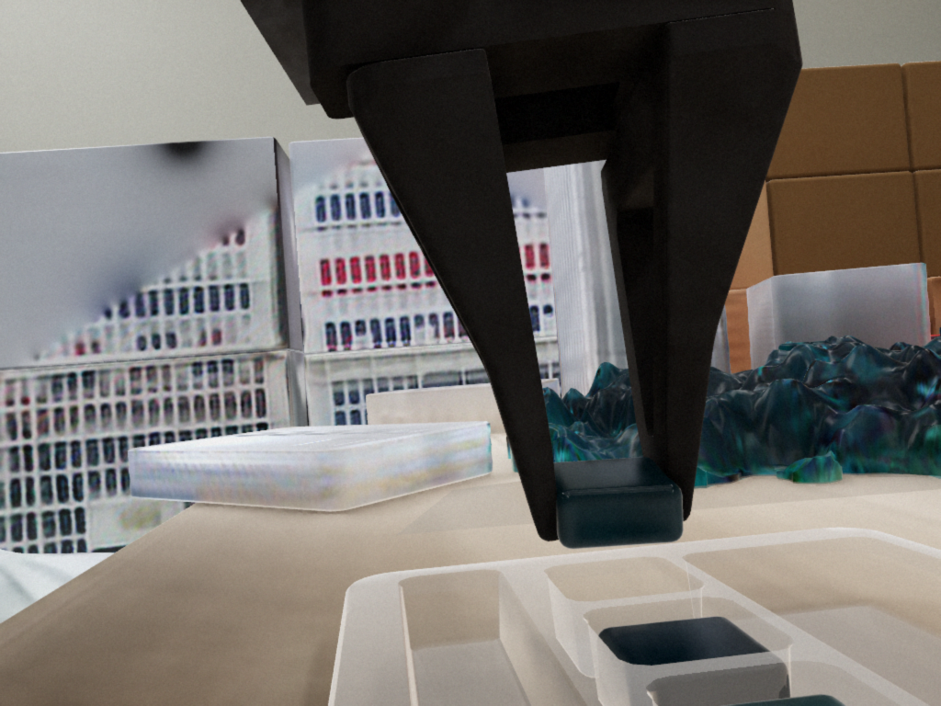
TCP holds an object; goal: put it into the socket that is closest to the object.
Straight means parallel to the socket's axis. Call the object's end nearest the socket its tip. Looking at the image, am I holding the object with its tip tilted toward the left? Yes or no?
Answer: Yes
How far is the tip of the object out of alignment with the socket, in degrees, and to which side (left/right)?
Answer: 2 degrees, left
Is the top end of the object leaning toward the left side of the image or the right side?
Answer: Right side
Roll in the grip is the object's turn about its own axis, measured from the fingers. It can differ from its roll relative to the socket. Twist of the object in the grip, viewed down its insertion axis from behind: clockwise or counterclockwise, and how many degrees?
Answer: Counterclockwise 2°
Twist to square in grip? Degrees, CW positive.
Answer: +2°
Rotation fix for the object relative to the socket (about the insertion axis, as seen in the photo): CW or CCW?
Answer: CCW
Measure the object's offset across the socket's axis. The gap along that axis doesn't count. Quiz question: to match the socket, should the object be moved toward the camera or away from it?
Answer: Toward it
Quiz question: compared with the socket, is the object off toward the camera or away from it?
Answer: Away from it
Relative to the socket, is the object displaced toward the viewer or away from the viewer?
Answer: Away from the viewer
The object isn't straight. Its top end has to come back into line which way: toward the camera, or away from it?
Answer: away
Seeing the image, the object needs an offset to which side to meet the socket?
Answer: The right
